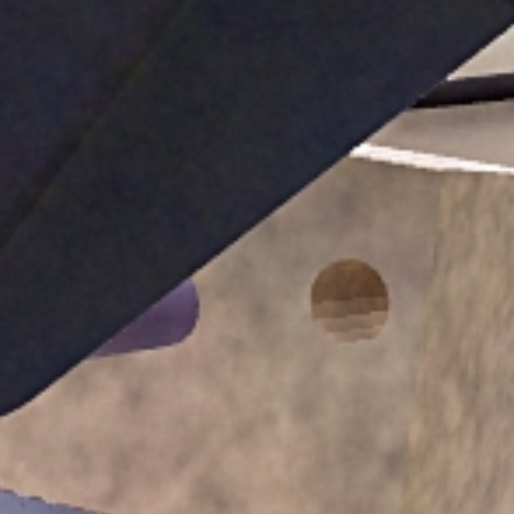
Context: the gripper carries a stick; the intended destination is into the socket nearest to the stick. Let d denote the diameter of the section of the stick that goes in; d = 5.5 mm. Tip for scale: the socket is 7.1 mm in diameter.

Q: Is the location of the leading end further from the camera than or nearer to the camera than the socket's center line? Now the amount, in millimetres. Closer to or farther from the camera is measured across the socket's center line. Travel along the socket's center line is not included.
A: 1 mm nearer

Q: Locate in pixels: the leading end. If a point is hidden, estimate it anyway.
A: (170, 302)

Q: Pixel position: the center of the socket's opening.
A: (349, 302)

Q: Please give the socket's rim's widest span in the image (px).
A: 89

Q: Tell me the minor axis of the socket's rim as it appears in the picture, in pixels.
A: 78

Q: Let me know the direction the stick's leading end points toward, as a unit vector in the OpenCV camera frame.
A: [0.33, -0.12, 0.94]

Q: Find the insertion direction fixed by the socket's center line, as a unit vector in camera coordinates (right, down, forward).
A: [0.30, -0.10, 0.95]

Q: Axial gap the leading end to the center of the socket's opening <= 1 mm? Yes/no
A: no

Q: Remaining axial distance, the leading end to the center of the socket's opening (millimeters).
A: 26 mm

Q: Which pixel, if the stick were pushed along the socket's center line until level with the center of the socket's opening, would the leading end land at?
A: (359, 285)

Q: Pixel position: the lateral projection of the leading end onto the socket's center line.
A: (158, 324)

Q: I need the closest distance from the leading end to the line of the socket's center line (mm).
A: 2
